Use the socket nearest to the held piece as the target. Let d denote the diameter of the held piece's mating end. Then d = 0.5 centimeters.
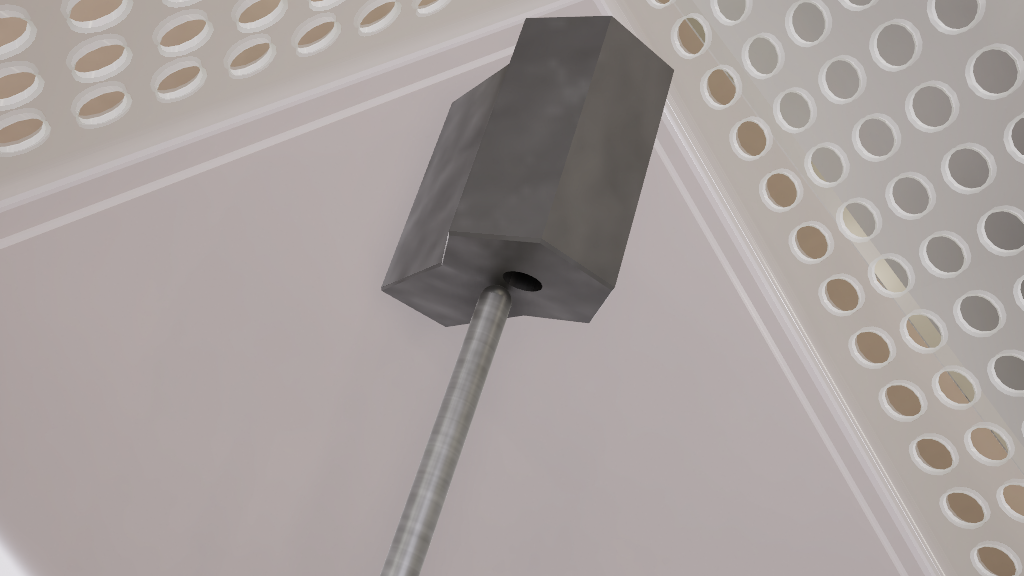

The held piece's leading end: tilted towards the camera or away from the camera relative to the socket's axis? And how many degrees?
0°
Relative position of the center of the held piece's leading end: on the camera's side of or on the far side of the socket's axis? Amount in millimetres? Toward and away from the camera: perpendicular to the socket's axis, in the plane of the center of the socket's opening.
4 mm to the far side
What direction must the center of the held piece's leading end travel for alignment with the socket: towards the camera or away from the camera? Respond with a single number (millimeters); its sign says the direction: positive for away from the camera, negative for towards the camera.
-4
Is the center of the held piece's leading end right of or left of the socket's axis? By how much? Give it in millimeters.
3 mm left
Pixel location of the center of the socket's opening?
(522, 281)
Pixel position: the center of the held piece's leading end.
(500, 287)
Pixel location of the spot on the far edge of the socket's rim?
(519, 289)
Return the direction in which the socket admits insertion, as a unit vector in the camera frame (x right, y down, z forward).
[0.28, -0.88, 0.39]
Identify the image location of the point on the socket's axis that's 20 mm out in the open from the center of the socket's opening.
(482, 407)
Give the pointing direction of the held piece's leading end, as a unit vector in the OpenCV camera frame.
[0.30, -0.87, 0.40]
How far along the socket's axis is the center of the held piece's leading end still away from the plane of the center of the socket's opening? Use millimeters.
0 mm
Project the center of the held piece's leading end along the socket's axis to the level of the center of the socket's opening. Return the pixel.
(500, 286)
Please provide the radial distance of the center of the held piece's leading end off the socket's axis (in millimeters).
5
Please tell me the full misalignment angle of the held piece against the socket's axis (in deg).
1
